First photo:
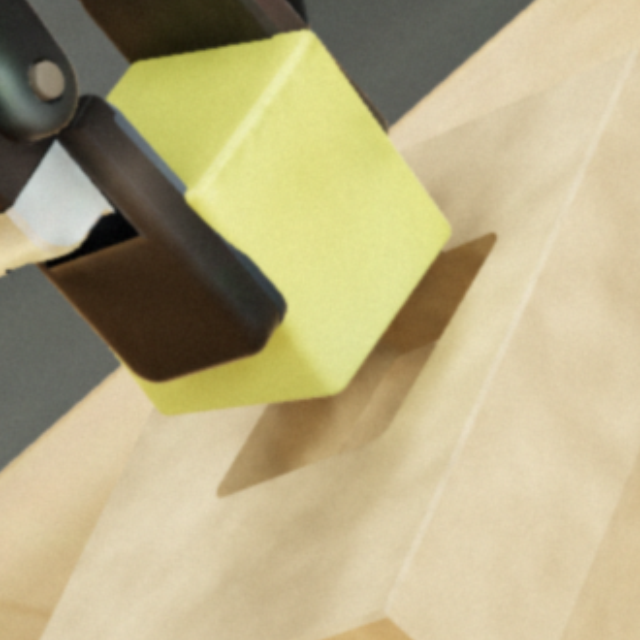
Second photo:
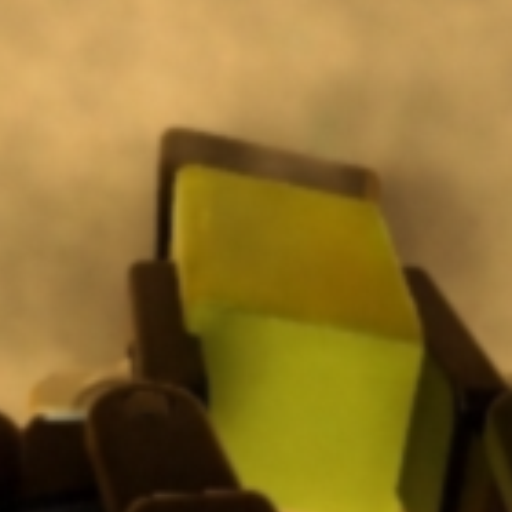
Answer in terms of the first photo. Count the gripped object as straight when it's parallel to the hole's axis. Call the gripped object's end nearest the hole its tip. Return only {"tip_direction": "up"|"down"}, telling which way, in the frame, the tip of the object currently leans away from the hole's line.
{"tip_direction": "down"}
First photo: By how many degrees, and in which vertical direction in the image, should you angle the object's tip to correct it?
10° up
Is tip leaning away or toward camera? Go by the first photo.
away
